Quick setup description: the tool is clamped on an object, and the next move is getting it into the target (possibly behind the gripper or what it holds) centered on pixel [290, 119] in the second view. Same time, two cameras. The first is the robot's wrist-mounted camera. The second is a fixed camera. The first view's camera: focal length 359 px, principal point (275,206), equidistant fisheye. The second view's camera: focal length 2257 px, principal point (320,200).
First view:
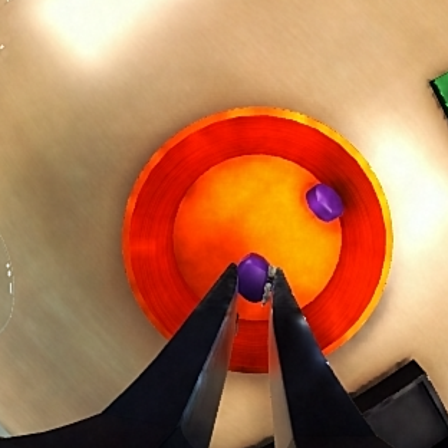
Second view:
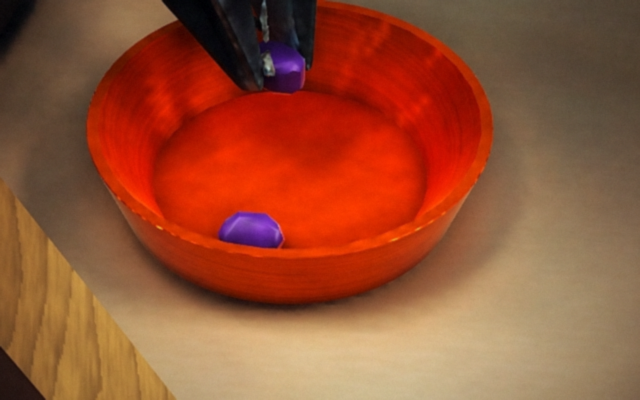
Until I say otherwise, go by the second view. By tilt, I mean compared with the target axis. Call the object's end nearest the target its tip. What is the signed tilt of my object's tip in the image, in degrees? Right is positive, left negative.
-2°

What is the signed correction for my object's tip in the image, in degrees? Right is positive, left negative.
2°

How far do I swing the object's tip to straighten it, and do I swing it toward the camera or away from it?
4°, away from the camera

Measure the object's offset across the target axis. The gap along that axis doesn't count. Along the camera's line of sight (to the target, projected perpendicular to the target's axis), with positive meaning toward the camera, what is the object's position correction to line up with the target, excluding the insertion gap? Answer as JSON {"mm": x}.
{"mm": 5.8}

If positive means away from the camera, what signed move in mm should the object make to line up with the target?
-5.8 mm

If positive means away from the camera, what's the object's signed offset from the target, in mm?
+5.8 mm

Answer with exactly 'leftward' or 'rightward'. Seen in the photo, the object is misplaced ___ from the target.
leftward
